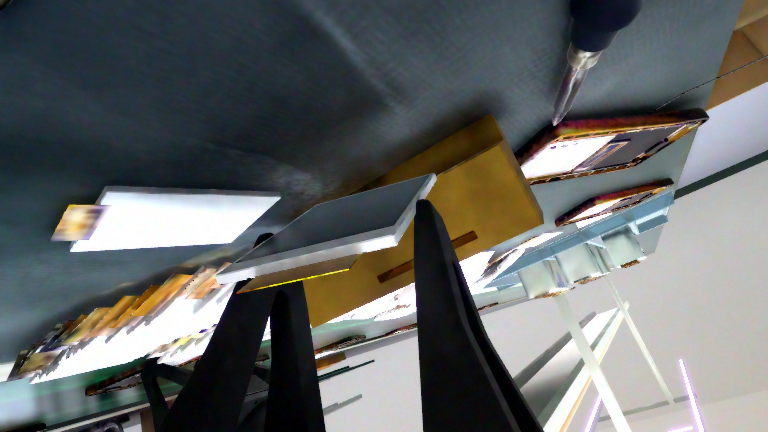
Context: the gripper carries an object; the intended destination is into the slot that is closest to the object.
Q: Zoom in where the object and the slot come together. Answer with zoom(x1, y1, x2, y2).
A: zoom(230, 0, 570, 340)
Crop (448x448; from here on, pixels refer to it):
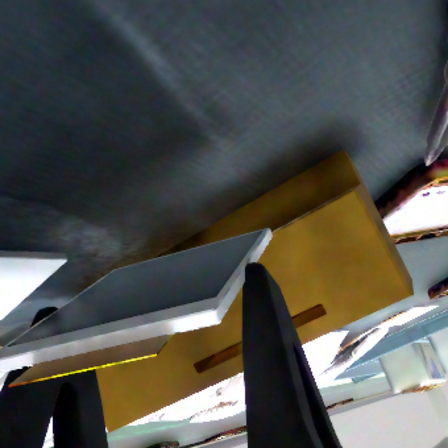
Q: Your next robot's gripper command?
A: Swing the object's tail end 5.0 degrees to the left and 4.6 degrees toward the top of the picture, pivoting on its leading end. Twist it 13.8 degrees anticlockwise, as seen from its tail end. Shift the object 12.1 mm to the right and 27.7 mm toward the bottom of the picture. Then push it straight in.
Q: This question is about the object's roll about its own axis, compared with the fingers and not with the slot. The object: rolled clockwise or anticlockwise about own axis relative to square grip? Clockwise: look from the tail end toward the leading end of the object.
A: Anticlockwise
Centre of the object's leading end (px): (190,253)
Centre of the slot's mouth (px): (256,340)
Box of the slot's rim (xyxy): [192, 302, 327, 374]
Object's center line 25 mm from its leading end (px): (160,283)
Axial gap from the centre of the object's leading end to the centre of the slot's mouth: 21.8 mm
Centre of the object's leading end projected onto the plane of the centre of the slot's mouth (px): (216,240)
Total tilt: 6.8 degrees
